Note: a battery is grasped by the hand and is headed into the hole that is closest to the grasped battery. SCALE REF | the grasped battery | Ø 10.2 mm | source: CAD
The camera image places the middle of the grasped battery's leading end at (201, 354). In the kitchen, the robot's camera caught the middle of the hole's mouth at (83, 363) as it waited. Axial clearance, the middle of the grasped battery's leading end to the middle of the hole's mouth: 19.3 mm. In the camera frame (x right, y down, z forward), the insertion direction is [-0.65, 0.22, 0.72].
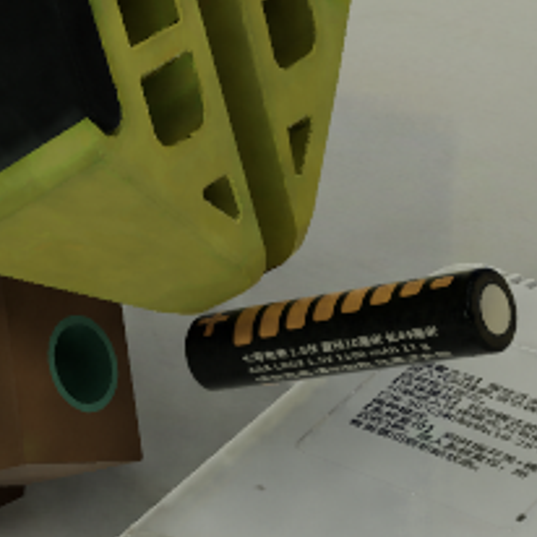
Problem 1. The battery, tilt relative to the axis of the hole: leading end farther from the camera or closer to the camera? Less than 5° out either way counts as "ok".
ok
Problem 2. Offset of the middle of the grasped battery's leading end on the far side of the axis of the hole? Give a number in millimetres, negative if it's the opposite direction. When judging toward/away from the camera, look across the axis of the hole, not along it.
1.6
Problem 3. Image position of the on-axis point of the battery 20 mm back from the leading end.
(325, 335)
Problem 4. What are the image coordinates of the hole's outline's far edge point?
(110, 357)
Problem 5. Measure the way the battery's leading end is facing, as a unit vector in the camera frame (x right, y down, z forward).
[-0.67, 0.16, 0.72]
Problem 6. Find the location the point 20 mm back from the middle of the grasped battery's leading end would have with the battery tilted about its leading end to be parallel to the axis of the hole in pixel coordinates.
(322, 324)
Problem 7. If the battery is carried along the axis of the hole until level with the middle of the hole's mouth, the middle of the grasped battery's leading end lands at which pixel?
(95, 380)
